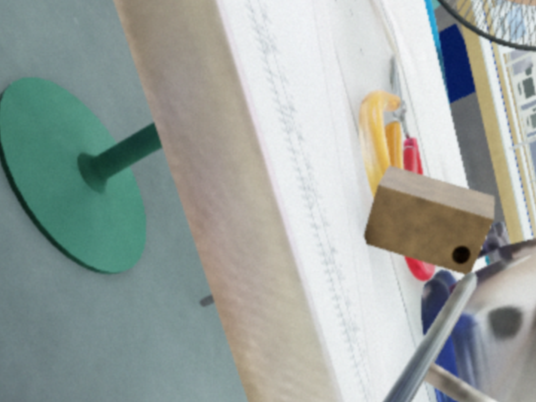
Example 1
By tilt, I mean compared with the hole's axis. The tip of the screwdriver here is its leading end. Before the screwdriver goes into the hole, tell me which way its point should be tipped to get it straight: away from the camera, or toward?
Toward

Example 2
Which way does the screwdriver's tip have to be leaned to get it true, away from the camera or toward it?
Toward

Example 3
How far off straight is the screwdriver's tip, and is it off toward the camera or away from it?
4°, away from the camera

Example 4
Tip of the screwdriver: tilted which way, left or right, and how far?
9° to the right

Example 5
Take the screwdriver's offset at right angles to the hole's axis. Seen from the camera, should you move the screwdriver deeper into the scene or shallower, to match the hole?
Deeper

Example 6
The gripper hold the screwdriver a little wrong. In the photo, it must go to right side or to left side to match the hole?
Left side
